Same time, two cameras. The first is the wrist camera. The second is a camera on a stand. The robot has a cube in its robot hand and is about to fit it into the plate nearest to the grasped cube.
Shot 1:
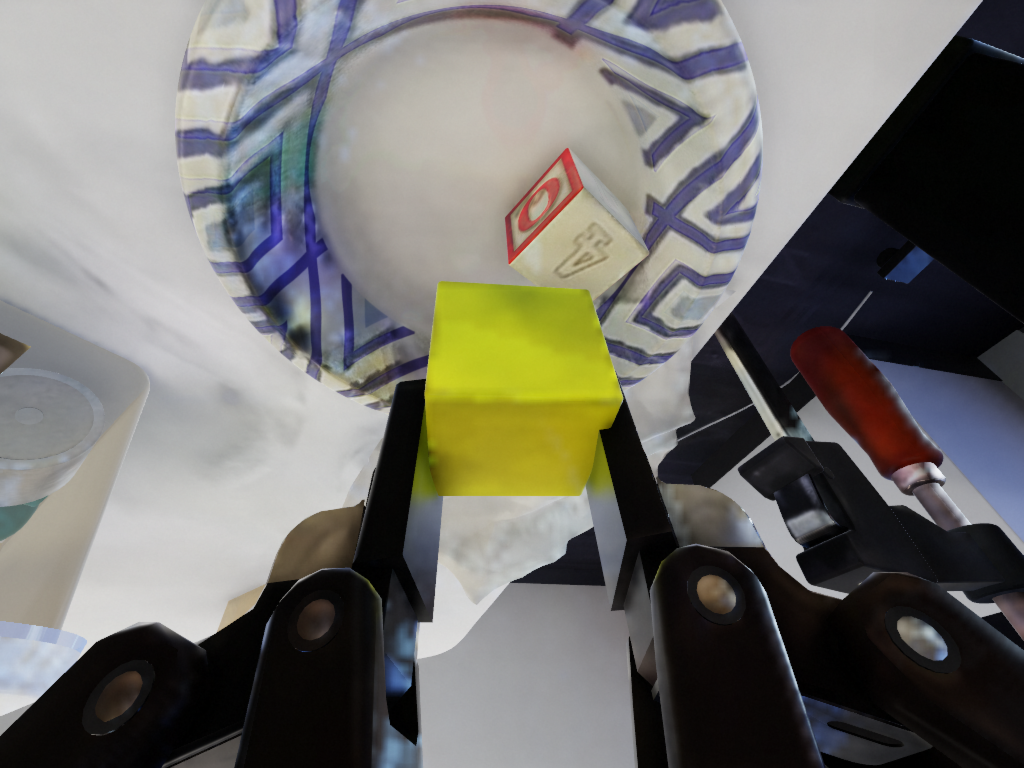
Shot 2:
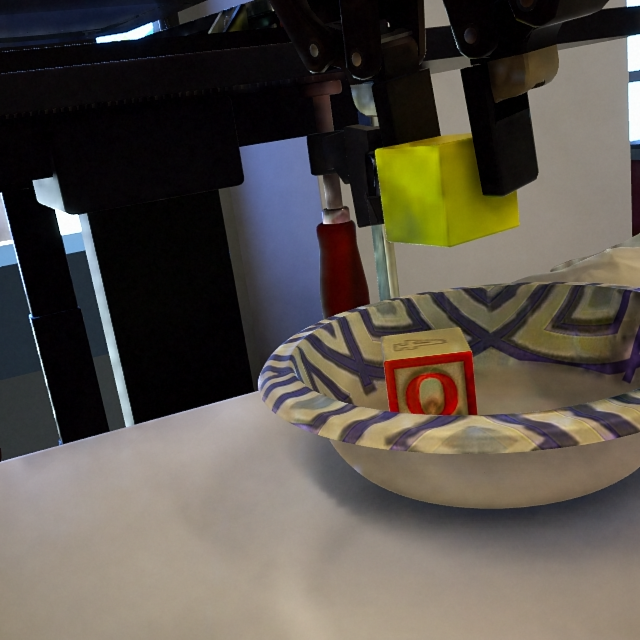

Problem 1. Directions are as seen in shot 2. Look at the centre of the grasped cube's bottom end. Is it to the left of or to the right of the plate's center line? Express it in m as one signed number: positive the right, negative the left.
-0.0084
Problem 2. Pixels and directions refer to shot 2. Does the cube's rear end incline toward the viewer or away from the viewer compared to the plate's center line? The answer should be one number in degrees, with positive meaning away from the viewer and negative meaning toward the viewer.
0
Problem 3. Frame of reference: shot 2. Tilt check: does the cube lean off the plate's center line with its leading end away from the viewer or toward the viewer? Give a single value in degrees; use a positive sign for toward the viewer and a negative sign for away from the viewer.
0
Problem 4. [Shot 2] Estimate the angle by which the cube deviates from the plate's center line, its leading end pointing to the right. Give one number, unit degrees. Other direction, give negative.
1
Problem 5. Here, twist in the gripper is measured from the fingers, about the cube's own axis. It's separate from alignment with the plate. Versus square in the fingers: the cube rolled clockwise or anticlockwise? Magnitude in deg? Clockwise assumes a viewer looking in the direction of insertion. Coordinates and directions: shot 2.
clockwise, 8°
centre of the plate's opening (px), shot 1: [484, 275]
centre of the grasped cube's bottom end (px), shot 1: [508, 341]
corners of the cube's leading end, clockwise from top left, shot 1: [437, 278], [590, 287], [561, 389], [440, 386]
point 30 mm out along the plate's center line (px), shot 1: [484, 345]
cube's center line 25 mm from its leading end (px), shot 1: [515, 433]
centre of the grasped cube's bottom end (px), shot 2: [452, 234]
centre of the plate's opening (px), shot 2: [487, 340]
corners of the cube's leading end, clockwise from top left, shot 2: [385, 242], [454, 223], [521, 226], [449, 248]
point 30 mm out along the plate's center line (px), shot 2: [480, 249]
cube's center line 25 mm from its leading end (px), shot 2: [443, 154]
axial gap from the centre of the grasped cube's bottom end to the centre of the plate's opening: 0.0360 m
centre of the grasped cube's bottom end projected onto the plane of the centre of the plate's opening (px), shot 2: [461, 343]
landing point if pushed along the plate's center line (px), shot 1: [502, 254]
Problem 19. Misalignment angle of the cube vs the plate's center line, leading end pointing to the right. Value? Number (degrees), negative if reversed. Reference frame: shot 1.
-1
